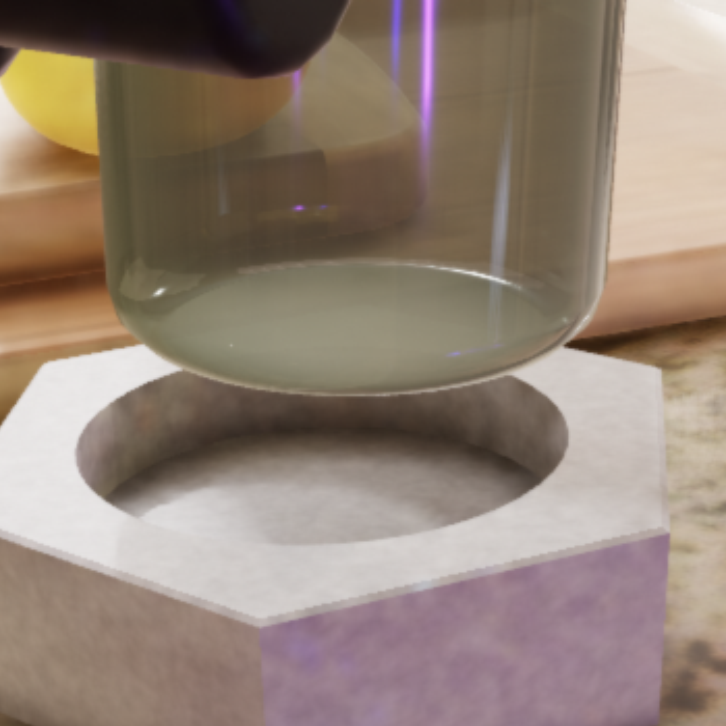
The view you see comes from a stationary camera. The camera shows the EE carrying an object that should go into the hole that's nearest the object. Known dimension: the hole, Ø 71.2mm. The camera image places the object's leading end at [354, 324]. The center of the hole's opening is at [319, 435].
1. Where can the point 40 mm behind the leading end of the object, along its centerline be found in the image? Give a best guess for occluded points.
[355, 30]
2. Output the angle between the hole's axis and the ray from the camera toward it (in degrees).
67°
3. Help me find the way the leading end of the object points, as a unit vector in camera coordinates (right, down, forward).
[0.03, 0.87, 0.48]
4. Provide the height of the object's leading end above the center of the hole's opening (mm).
17 mm
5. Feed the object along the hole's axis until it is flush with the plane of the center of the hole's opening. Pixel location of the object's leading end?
[357, 436]
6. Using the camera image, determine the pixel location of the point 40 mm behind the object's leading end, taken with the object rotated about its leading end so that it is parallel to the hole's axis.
[346, 31]
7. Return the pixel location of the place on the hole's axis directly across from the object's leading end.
[315, 324]
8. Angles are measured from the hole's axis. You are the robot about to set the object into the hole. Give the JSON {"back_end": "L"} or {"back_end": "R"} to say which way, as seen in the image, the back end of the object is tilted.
{"back_end": "R"}
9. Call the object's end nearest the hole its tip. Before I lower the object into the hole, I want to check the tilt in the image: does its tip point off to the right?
No
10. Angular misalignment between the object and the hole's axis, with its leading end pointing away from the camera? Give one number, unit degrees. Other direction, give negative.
-1
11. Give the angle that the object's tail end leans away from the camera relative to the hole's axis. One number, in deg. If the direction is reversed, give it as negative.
1
